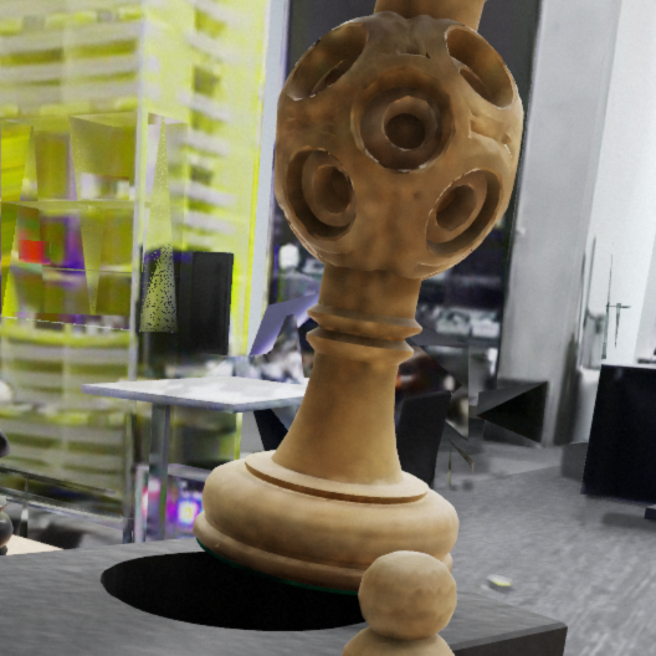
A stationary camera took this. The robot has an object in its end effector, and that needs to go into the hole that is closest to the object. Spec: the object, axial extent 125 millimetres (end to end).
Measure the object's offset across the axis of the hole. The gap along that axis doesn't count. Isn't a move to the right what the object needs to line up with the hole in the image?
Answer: No

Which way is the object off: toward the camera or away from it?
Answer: Away from the camera, 2.7 mm.

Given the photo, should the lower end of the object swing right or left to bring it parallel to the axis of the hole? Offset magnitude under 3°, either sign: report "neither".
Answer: Right

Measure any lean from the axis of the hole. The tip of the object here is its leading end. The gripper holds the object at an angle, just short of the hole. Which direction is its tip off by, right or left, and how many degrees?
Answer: Left, 5 degrees

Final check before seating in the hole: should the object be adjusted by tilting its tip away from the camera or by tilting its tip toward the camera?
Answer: It should be adjusted by tilting its tip 2° toward the camera.
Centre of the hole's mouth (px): [246, 586]
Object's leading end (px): [320, 556]
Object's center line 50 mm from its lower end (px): [388, 175]
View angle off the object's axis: 76°
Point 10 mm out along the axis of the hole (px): [252, 515]
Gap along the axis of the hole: 4.5 mm
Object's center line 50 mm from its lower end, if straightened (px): [357, 172]
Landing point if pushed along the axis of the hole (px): [317, 587]
